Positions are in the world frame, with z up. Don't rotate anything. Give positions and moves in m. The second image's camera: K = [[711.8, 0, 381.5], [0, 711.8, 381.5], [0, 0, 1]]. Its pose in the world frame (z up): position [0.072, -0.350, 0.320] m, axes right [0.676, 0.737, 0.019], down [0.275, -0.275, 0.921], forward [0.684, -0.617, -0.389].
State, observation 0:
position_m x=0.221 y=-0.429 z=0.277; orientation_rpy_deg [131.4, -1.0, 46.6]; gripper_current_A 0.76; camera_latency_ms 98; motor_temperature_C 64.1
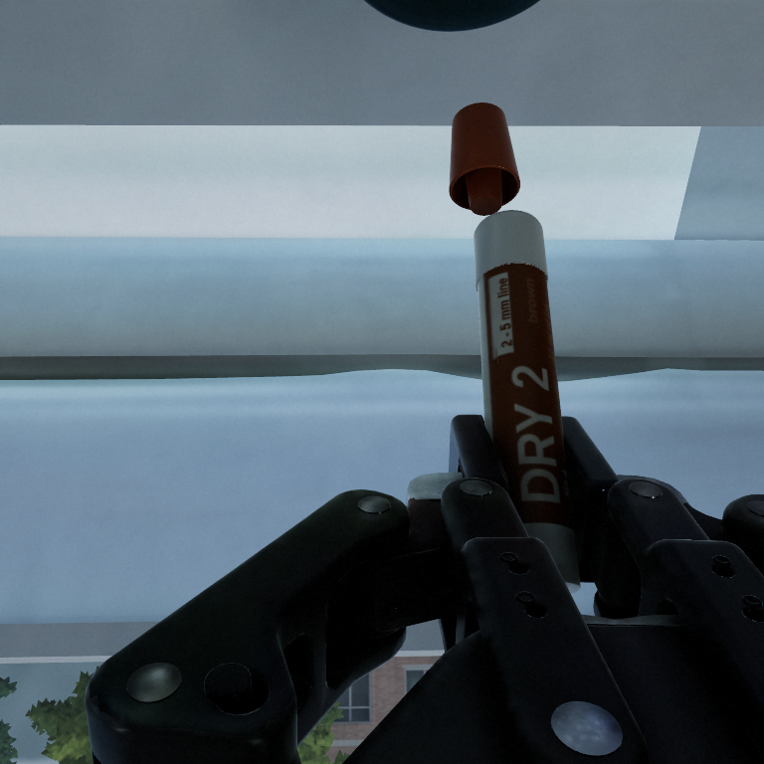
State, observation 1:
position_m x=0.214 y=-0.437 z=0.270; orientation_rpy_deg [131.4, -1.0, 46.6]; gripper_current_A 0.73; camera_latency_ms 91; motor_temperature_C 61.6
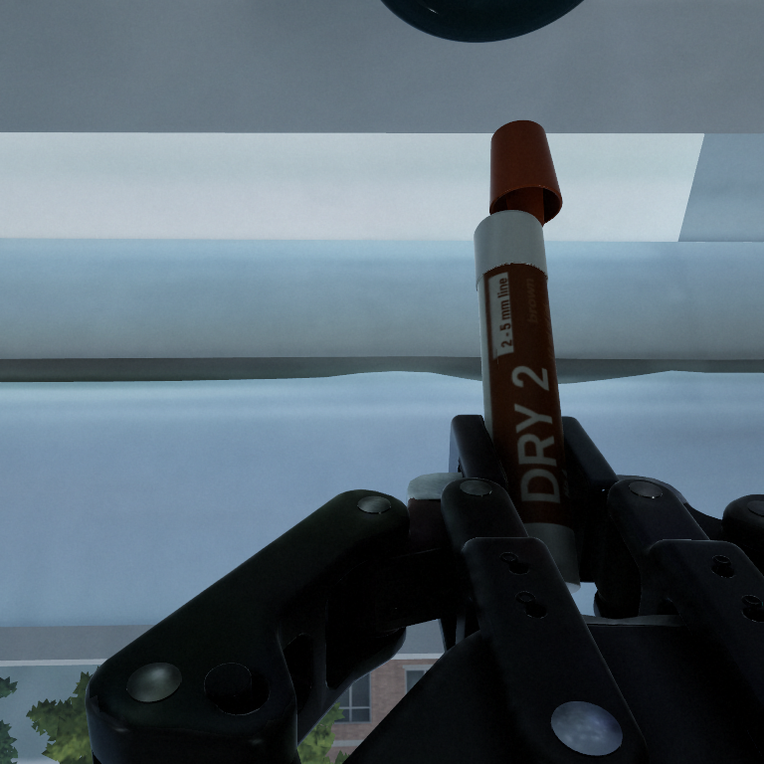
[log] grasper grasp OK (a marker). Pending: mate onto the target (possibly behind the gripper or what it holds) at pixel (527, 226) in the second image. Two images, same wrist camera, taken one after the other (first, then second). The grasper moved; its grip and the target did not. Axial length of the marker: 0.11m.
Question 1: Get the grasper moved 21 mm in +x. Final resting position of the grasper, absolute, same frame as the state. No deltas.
x=0.235 y=-0.437 z=0.270

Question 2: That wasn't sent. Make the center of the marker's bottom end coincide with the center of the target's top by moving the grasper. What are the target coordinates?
x=0.217 y=-0.432 z=0.269

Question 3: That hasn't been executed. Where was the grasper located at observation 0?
x=0.221 y=-0.429 z=0.277
